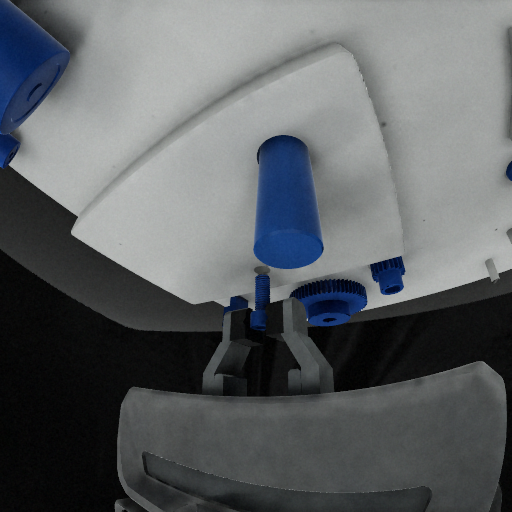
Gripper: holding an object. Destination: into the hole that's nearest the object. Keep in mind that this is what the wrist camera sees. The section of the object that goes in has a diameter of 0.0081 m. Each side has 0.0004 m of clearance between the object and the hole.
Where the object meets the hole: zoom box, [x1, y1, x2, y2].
[200, 250, 300, 350]
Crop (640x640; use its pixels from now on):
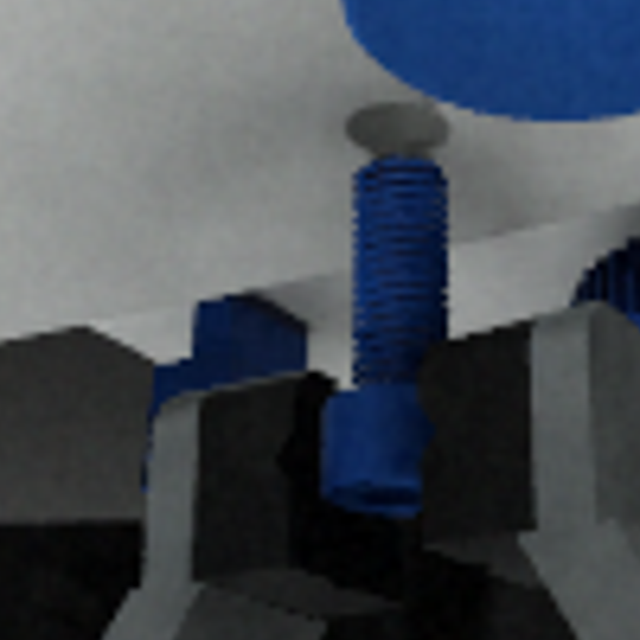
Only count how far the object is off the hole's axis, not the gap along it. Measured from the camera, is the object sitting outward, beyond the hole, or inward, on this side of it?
Outward
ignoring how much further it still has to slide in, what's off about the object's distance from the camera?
it's too far
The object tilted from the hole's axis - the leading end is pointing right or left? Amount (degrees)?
left, 2 degrees
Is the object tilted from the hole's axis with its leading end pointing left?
yes
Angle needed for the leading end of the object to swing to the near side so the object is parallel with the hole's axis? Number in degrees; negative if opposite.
-3
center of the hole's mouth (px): x=397, y=131
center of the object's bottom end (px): x=401, y=176
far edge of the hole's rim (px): x=397, y=156
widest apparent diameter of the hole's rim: 105 px
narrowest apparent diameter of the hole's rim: 51 px
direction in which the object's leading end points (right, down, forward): [0.00, -0.87, 0.49]
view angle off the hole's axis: 61 degrees
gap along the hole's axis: 2.6 mm
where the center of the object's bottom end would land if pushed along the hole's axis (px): x=402, y=150
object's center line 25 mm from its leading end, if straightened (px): x=391, y=454
